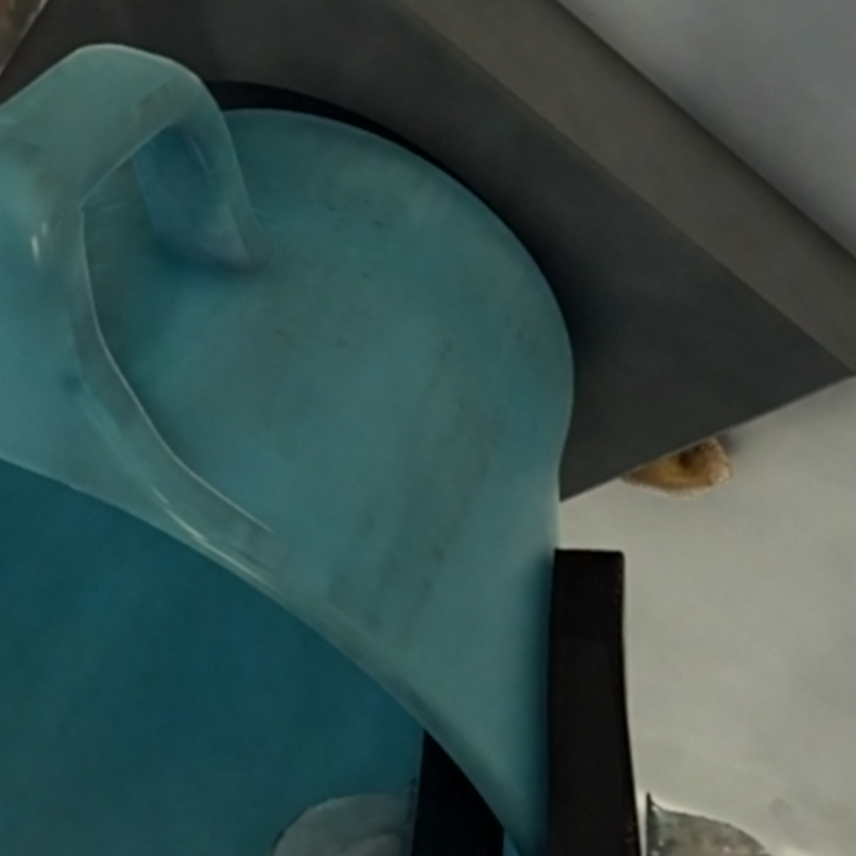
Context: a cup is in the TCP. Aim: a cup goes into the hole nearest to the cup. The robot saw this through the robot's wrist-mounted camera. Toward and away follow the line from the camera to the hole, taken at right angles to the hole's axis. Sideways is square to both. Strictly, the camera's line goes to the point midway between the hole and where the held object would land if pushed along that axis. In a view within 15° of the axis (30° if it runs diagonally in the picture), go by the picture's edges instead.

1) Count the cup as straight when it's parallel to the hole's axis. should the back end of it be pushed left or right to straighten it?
right
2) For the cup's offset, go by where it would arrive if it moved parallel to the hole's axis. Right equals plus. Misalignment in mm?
4.5 mm
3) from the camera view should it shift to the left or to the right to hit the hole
to the left
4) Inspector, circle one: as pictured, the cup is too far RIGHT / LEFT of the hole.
Right
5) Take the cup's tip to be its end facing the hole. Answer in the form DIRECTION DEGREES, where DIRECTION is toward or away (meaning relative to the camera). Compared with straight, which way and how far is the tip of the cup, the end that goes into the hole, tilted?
away 5
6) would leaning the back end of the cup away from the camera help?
yes
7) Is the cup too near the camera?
Yes
